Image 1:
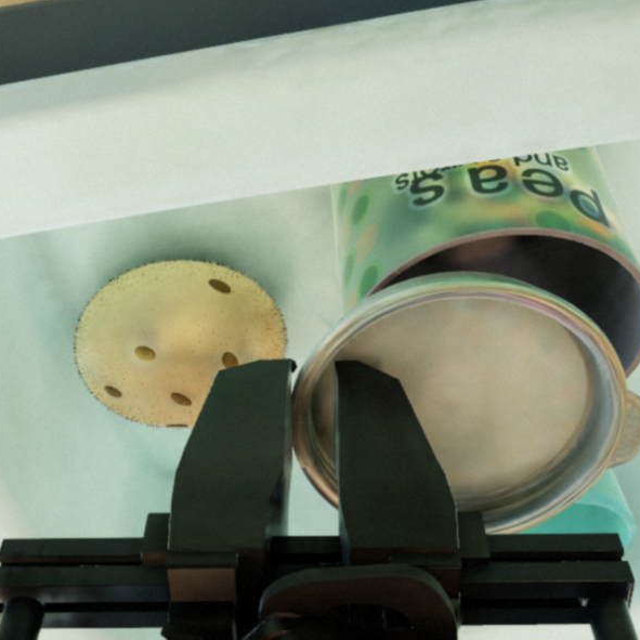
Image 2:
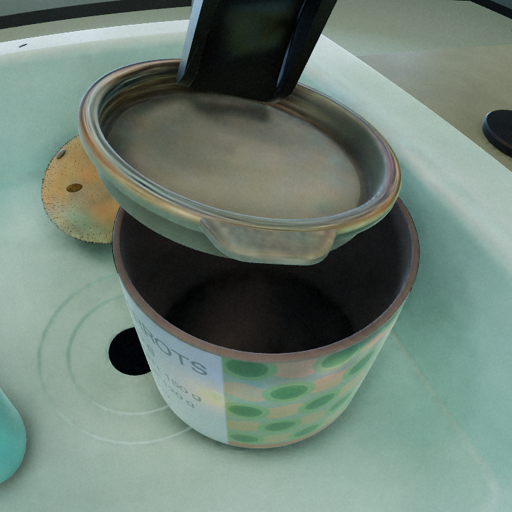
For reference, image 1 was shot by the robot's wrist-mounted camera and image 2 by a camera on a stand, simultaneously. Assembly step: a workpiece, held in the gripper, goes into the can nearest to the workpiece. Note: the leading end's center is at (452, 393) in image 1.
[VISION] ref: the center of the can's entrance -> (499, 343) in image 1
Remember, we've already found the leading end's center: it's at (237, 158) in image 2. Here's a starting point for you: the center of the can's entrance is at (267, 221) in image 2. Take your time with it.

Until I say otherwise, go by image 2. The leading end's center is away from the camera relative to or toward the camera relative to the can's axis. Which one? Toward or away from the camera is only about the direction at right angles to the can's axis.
away

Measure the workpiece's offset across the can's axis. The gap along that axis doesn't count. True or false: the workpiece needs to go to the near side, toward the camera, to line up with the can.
True

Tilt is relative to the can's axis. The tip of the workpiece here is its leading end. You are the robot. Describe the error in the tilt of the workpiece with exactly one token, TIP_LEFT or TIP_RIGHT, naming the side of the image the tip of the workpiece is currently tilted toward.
TIP_LEFT

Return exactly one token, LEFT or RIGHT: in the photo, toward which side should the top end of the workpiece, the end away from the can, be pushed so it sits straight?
LEFT

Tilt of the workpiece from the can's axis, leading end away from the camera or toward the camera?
toward
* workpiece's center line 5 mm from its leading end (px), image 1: (455, 410)
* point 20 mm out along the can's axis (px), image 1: (518, 423)
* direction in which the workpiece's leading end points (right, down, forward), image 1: [0.00, -0.50, 0.87]
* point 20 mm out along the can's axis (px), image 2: (274, 139)
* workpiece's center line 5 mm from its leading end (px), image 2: (242, 138)
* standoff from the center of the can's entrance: 9 mm
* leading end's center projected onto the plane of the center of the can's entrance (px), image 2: (236, 190)
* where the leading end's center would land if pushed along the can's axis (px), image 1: (446, 360)

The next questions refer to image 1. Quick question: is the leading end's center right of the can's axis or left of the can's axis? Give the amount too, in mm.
left, 11 mm

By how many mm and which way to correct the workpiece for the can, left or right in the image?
11 mm right
